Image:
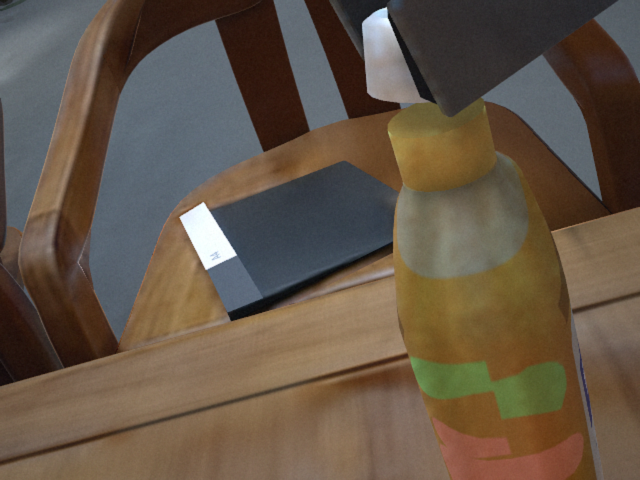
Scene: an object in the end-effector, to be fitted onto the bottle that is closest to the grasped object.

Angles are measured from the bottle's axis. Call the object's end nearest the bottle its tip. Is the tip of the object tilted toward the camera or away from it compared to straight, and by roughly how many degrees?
Toward the camera, 5°
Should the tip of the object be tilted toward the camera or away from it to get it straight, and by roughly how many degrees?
Away from the camera, 5°
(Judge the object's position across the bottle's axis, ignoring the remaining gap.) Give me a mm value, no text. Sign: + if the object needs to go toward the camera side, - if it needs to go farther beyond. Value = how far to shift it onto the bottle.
5.6
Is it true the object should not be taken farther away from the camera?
Yes
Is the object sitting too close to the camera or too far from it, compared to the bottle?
Too far
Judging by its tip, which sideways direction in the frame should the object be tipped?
Right
